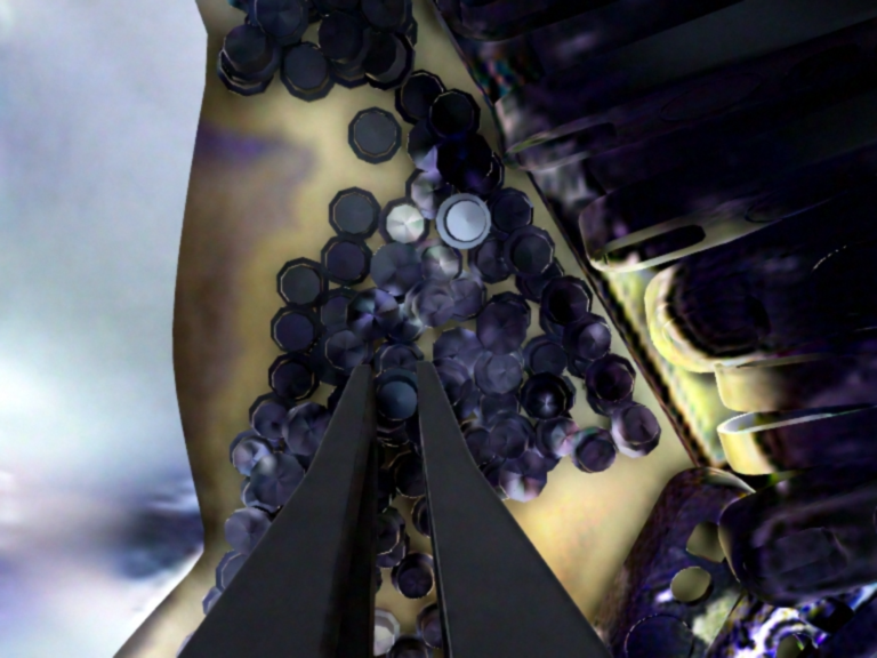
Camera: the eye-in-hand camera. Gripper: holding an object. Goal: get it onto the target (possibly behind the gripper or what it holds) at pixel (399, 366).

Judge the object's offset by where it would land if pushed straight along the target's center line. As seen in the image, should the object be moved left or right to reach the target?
Right

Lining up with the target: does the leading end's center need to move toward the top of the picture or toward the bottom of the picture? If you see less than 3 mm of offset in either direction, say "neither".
Up

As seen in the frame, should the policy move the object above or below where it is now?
Above
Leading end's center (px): (397, 393)
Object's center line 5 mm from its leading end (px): (397, 400)
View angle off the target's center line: 14 degrees
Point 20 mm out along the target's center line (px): (403, 387)
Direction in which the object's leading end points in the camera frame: [-0.05, -0.22, 0.97]

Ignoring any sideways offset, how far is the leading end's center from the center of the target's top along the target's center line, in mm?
Hard to tell from nearly end-on: probably 5 to 20 mm. A look from the side would settle it.
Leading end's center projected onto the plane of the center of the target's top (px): (396, 384)
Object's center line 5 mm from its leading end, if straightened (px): (398, 399)
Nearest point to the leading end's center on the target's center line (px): (401, 373)
